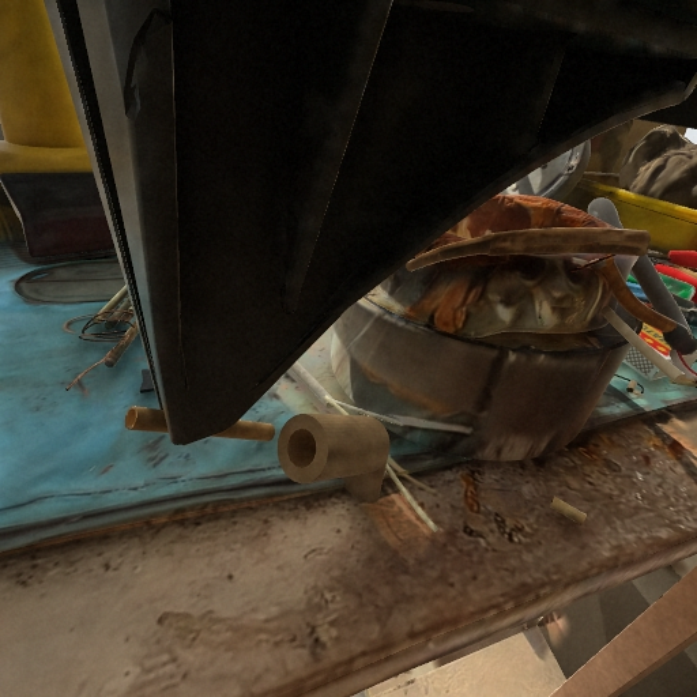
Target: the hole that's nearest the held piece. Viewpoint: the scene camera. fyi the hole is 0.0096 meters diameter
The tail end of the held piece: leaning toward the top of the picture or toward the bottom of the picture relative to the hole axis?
up
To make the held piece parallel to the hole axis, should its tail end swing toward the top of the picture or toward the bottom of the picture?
down
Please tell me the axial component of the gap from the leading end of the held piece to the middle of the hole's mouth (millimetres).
1.6 mm
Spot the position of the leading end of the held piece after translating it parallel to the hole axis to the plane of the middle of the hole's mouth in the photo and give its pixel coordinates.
(273, 432)
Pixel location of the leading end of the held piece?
(268, 432)
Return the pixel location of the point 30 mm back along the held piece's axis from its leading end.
(160, 420)
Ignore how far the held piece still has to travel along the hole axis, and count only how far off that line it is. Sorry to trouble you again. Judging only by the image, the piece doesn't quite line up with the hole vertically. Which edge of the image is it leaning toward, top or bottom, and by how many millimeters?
Top, 4.2 mm
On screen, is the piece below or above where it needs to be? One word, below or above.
above
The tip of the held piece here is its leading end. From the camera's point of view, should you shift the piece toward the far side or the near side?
The near side
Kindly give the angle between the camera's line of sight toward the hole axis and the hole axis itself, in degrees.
41.4°
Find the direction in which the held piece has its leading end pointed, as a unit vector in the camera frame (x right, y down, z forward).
[0.58, 0.24, 0.77]
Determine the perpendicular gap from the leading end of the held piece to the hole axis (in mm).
10.7 mm
